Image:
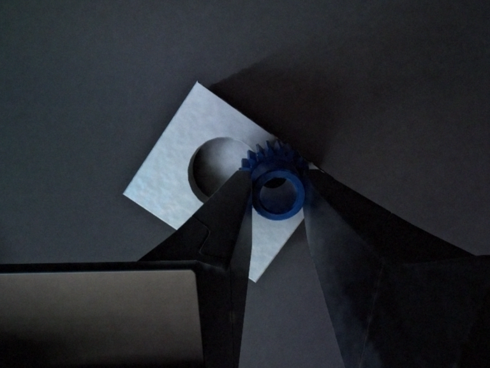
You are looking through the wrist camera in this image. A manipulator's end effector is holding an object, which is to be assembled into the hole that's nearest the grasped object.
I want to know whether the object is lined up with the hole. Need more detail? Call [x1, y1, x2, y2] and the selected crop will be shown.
[120, 0, 400, 280]
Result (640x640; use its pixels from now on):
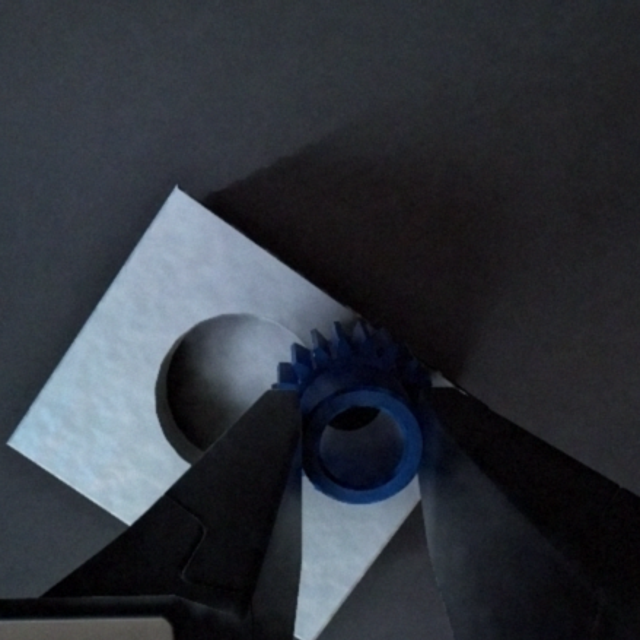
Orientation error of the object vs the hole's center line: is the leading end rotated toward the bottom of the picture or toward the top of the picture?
Up
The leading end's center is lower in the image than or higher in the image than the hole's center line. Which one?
Higher
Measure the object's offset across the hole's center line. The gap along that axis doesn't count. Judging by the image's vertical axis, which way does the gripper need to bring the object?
Down
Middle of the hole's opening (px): x=238, y=398
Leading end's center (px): x=348, y=396
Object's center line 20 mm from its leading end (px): x=361, y=447
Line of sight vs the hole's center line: 8.5°
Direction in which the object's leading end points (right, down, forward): [-0.01, -0.33, 0.94]
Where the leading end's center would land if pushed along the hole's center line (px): x=346, y=393
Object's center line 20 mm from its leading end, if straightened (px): x=359, y=419
